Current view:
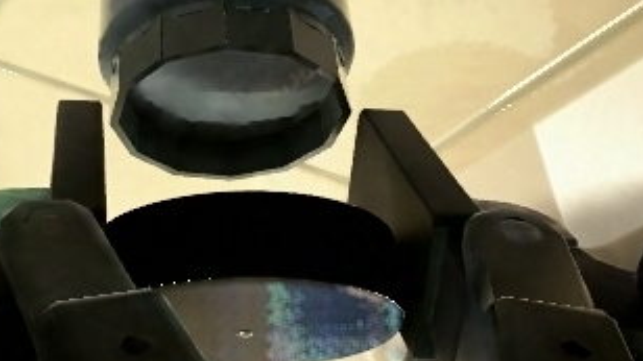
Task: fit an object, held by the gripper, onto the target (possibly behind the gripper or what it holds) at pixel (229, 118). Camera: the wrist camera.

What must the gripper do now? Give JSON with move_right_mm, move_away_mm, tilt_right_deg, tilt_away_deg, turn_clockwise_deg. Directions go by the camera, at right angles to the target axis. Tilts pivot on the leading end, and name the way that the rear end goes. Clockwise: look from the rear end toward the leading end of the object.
{"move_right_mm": -0.1, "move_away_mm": -1.9, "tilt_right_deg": 1, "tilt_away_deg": -8, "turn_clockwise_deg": 0}
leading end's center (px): (239, 248)
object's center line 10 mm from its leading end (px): (243, 316)
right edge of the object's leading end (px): (393, 243)
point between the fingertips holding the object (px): (224, 159)
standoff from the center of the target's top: 21.8 mm
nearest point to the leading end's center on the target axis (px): (238, 241)
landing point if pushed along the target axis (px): (230, 124)
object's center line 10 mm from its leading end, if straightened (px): (244, 312)
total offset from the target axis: 1.9 mm
